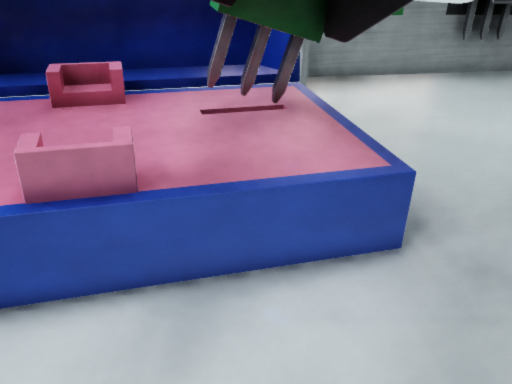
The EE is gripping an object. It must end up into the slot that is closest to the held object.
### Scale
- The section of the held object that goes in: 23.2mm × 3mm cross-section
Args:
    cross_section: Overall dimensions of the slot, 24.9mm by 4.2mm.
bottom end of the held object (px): (242, 95)
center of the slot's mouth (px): (244, 109)
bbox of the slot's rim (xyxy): [200, 104, 286, 114]
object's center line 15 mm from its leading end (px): (259, 43)
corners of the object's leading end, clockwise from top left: (206, 85), (275, 102), (277, 104), (207, 87)
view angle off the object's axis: 76.2°
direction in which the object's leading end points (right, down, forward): [-0.31, 0.86, 0.41]
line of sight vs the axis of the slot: 71.7°
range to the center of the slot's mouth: 13.9 cm
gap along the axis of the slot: 3 mm
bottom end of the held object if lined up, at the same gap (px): (244, 97)
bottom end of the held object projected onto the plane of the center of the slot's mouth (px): (242, 106)

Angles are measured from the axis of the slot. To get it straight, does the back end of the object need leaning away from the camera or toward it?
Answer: Toward the camera

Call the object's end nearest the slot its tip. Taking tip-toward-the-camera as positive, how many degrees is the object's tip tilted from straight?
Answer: 2.3 degrees

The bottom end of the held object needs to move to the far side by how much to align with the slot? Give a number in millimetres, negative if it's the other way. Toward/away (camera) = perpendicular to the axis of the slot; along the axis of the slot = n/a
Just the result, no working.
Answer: -2

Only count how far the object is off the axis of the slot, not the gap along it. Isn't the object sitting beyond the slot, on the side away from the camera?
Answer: Yes
